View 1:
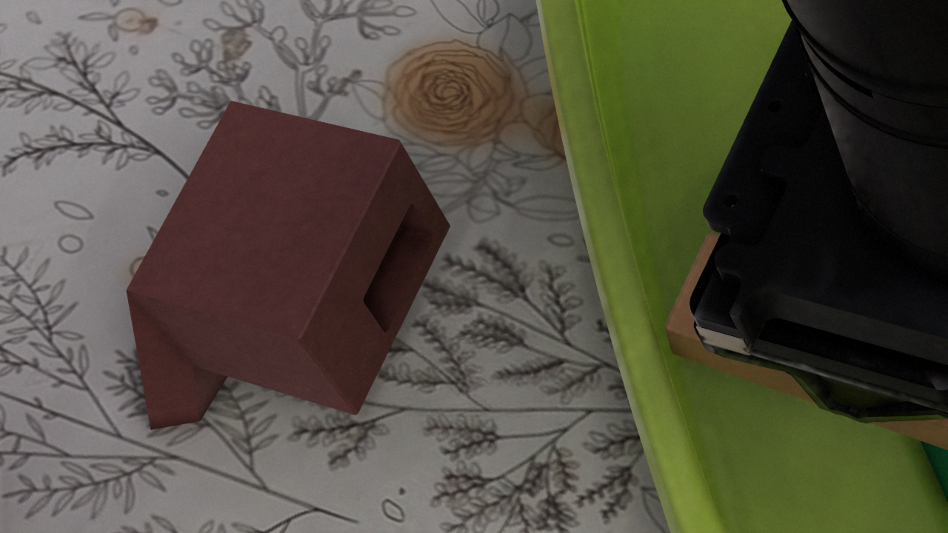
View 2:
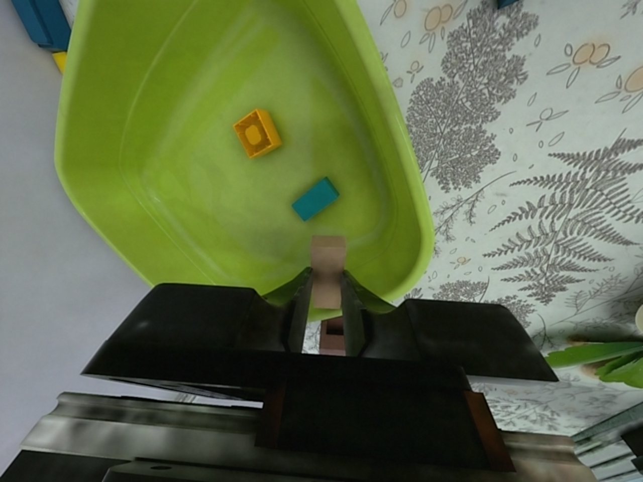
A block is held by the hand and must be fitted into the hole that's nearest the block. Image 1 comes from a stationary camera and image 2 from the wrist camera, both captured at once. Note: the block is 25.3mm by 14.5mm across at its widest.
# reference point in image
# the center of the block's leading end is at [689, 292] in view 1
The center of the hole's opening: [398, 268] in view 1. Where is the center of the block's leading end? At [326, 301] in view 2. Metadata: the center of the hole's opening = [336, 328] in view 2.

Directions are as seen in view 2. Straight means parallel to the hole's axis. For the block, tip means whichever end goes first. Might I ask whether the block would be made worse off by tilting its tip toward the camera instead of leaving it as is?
Yes
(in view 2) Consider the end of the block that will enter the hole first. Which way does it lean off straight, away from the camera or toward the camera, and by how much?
Toward the camera, 7°
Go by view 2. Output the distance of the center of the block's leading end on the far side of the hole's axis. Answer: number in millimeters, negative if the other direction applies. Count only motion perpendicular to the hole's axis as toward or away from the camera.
-2
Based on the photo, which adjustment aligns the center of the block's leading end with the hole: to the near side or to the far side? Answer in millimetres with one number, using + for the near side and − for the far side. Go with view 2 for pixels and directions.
-2
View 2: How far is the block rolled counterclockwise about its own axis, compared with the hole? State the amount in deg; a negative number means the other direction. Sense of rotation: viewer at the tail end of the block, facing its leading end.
1
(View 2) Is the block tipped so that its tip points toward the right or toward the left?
Its tip points toward the left.
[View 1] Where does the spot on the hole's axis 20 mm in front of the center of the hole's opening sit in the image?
[472, 287]
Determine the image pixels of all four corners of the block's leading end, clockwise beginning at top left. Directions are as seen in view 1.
[707, 229], [714, 259], [670, 354], [662, 327]
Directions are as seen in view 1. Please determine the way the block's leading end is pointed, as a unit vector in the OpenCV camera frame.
[-0.88, -0.31, 0.36]
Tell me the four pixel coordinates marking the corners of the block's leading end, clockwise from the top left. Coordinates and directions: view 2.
[314, 294], [339, 296], [339, 309], [312, 308]
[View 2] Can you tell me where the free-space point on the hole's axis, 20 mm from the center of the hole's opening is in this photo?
[337, 321]
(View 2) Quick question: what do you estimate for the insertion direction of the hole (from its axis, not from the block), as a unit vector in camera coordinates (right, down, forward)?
[0.04, 0.71, 0.71]
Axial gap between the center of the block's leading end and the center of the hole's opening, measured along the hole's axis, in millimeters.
71 mm
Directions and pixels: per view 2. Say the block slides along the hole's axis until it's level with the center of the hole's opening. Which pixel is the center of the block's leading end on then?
[327, 329]
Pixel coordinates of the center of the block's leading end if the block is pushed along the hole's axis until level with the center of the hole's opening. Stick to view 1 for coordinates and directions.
[415, 223]
